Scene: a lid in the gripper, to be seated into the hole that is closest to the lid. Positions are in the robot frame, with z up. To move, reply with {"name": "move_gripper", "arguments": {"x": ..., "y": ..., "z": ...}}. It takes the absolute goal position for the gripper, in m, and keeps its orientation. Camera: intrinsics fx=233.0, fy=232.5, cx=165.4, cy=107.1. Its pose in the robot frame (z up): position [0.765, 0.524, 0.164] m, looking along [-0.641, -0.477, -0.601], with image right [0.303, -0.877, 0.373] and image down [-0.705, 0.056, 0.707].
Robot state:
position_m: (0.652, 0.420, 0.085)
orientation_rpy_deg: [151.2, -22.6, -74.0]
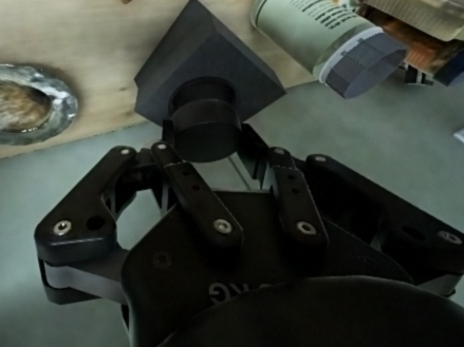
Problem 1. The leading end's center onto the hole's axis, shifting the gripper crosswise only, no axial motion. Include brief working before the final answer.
Now at (0.652, 0.420, 0.085)
Move by (0.000, -0.002, 0.001)
x: 0.652 + 0.000 = 0.652
y: 0.420 - 0.002 = 0.418
z: 0.085 + 0.001 = 0.086
So: {"name": "move_gripper", "arguments": {"x": 0.652, "y": 0.418, "z": 0.086}}

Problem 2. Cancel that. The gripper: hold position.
{"name": "move_gripper", "arguments": {"x": 0.652, "y": 0.420, "z": 0.085}}
